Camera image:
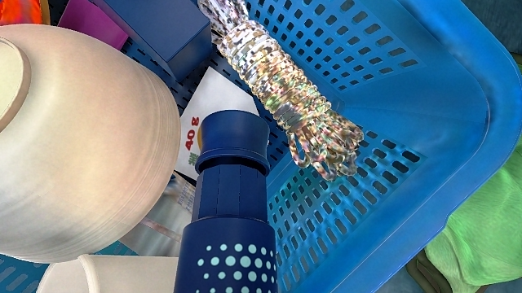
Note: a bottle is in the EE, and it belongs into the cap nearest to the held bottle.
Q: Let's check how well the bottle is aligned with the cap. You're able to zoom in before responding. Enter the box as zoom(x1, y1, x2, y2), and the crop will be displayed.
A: zoom(110, 73, 330, 293)
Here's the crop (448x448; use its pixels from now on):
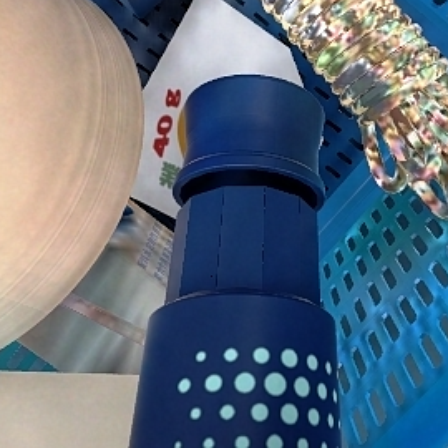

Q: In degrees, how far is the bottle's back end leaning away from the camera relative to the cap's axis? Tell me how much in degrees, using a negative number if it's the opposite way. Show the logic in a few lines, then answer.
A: If it were straight, the bottle would be seen about 69° from end-on
It's seen about 62° from end-on
Its back end leans 69 - 62 = 7° towards the camera, so its leading end points away from the camera
Answer: -7

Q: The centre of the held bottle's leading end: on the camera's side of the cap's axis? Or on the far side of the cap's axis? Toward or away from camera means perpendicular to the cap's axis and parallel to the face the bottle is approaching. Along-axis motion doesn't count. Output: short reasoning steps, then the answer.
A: Leading end at (248, 221), cap at (249, 199)
Gap along the axis ≈ 9.1 mm
Pushed straight in, it lands at (250, 193)
Its miss has a component of 6.7 px towards the camera
Scale that way ≈ 1.29 px/mm
Offset = 6.7 / 1.29 = 5.2 mm
Answer: Camera's side

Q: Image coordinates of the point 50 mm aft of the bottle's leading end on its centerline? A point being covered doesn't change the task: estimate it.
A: (239, 404)

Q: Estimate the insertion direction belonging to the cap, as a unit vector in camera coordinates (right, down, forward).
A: [0.01, -0.88, 0.48]

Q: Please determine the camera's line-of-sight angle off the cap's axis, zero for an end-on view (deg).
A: 67°

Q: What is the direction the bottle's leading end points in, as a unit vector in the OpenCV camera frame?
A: [-0.02, -0.81, 0.58]

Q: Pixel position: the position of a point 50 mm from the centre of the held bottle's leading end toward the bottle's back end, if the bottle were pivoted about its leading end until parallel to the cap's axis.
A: (236, 407)

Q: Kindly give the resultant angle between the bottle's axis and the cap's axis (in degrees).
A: 7°
